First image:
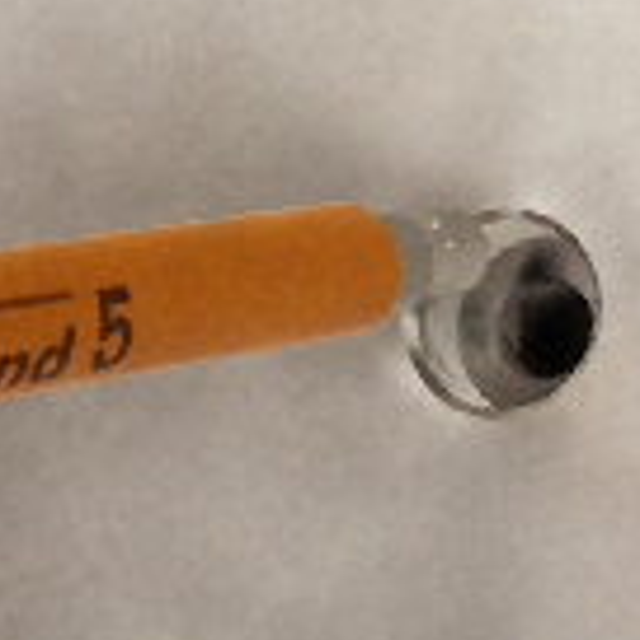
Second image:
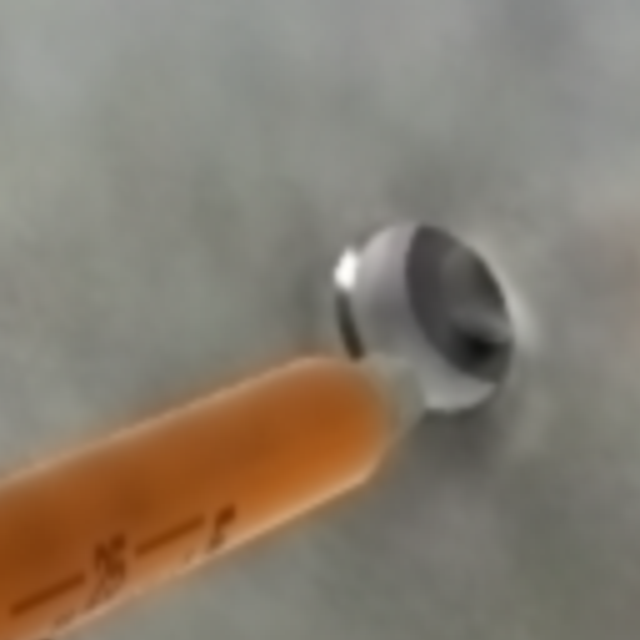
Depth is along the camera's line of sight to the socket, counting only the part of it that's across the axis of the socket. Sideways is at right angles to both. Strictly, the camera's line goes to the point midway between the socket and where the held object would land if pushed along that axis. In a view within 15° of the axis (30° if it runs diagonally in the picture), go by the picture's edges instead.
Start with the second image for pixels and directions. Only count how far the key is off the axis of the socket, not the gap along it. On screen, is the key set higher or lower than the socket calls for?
lower

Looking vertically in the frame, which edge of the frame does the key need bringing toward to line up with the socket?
The top edge

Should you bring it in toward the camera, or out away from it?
In toward the camera

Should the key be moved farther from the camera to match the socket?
No

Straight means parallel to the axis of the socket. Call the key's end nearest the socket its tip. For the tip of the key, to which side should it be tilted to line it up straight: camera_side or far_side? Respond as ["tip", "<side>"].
["tip", "camera_side"]

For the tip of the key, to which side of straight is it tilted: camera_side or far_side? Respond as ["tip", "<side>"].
["tip", "far_side"]
